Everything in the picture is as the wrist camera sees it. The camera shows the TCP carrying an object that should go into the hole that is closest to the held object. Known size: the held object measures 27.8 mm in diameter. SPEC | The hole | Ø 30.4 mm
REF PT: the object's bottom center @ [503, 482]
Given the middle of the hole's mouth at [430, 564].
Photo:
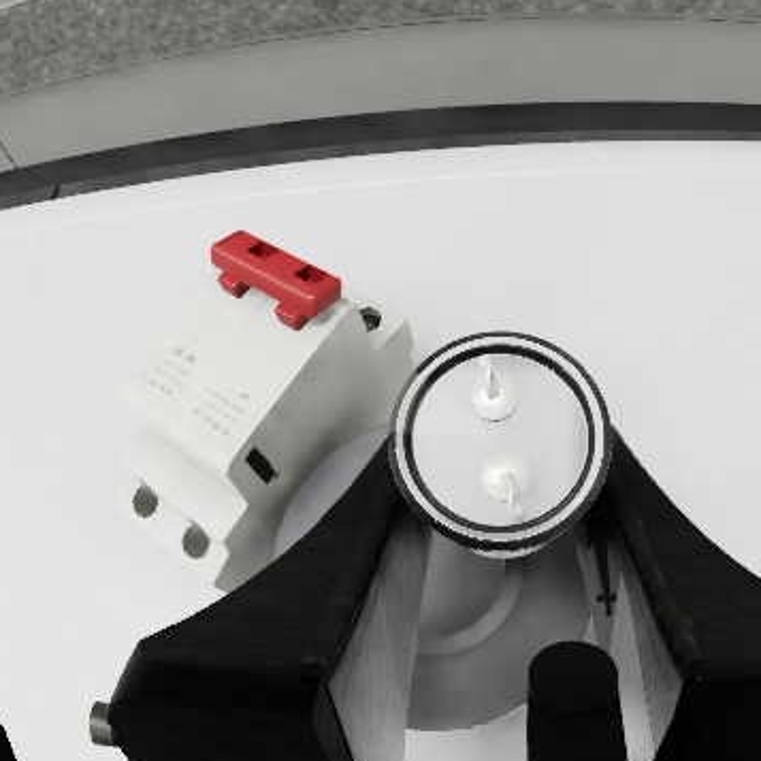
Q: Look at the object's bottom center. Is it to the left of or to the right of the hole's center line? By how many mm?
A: right, 17 mm

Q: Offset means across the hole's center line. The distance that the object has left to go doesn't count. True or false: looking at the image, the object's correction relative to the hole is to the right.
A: False
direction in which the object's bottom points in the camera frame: [0.03, 0.29, 0.96]

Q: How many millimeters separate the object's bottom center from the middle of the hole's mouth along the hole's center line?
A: Can't tell exactly when looking along the axis: roughly 8 to 24 mm. A side view would help.
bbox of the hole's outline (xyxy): [357, 494, 504, 637]
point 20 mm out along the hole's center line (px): [417, 538]
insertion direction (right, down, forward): [0.04, 0.49, 0.87]
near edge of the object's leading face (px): [522, 555]
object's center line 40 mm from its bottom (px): [500, 442]

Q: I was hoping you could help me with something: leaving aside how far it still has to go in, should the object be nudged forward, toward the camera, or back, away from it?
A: forward

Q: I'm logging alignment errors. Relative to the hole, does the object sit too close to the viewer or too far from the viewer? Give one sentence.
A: It sits too far from the viewer.

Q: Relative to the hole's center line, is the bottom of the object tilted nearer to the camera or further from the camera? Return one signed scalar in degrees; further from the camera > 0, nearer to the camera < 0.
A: 12
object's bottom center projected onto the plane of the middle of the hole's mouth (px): [504, 513]
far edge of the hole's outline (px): [415, 496]

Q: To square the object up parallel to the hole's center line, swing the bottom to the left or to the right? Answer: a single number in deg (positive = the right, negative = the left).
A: -3
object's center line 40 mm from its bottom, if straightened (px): [498, 378]
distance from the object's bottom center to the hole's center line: 19 mm
